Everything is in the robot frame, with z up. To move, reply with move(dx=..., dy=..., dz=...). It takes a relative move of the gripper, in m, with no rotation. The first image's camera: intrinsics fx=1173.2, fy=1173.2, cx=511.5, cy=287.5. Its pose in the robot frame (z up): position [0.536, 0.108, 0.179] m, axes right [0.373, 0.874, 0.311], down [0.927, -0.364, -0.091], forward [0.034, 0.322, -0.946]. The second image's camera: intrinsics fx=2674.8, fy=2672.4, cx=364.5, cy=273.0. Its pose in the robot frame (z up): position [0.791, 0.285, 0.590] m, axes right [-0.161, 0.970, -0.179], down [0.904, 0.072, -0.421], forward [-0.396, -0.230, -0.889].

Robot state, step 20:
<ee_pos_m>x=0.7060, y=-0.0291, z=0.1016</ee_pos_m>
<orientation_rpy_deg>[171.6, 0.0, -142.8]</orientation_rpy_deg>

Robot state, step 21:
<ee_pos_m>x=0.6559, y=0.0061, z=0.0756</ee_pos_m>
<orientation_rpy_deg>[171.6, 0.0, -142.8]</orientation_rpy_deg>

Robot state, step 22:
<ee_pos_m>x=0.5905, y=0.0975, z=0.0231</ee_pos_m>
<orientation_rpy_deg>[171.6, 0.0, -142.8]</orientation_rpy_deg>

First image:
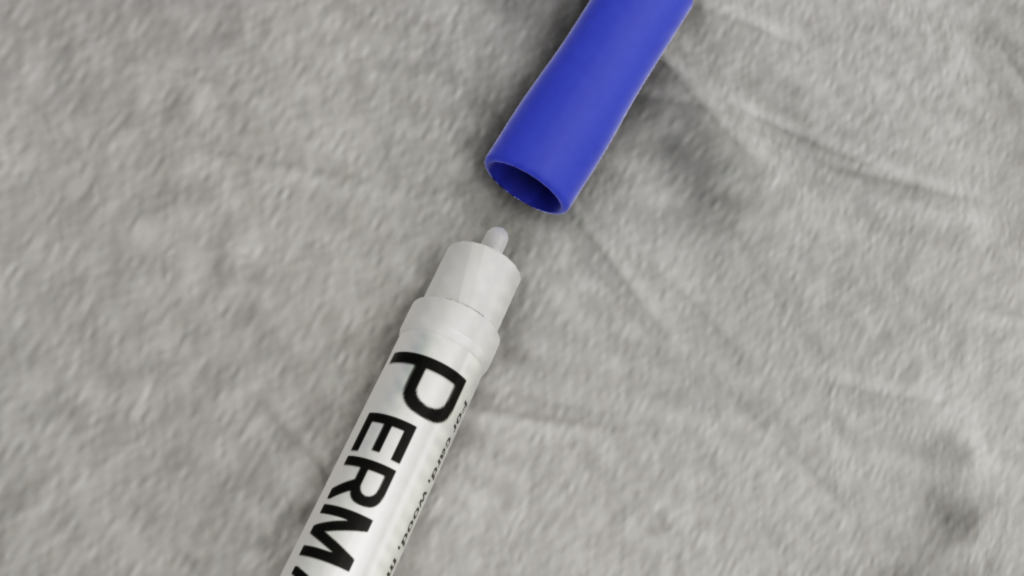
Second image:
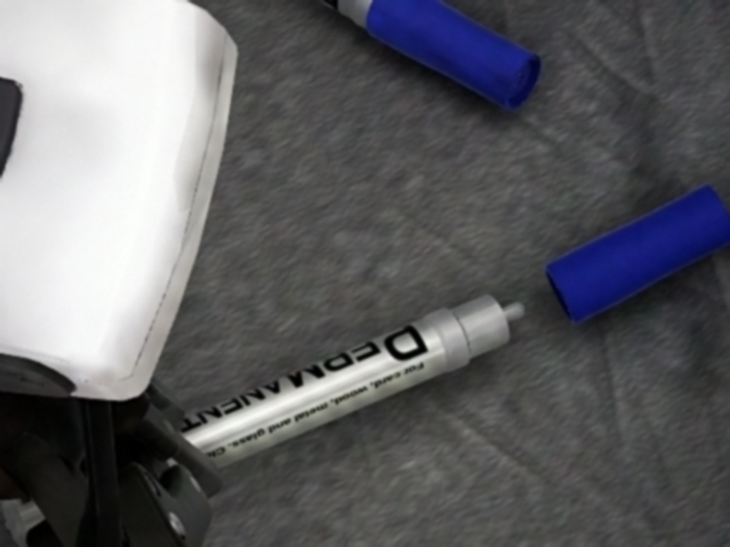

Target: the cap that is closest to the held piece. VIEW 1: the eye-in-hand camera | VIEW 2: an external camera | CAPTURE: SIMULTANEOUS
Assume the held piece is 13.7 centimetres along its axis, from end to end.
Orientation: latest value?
[171.6, 0.0, -142.8]
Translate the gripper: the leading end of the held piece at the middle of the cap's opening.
move(dx=-0.0051, dy=0.0077, dz=-0.0027)
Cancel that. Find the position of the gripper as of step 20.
x=0.7060, y=-0.0291, z=0.1016
